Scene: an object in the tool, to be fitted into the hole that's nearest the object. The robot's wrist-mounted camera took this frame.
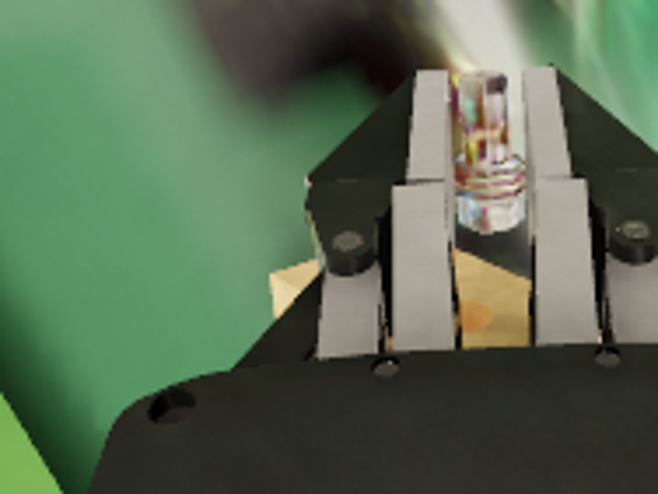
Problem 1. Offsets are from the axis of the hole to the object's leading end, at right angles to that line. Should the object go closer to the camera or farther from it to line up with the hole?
Farther

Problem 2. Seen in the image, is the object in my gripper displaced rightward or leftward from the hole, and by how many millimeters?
Rightward, 8.9 mm
